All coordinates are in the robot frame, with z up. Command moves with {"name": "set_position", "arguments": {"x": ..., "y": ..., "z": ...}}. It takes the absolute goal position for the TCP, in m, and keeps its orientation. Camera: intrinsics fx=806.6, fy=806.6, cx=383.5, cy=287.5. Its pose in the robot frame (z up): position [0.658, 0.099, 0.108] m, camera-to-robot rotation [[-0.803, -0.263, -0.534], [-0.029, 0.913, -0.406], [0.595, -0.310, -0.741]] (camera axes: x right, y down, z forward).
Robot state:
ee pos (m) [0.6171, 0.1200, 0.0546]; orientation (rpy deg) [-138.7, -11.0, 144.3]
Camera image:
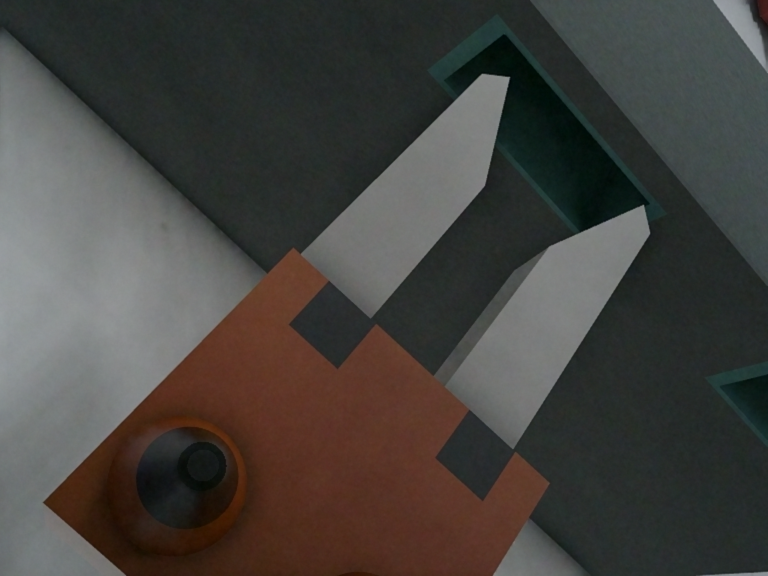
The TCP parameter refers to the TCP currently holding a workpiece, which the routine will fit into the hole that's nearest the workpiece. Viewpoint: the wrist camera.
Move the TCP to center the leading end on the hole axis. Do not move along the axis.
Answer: {"name": "set_position", "arguments": {"x": 0.6152, "y": 0.1211, "z": 0.0466}}
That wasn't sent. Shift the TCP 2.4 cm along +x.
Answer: {"name": "set_position", "arguments": {"x": 0.6411, "y": 0.1200, "z": 0.0546}}
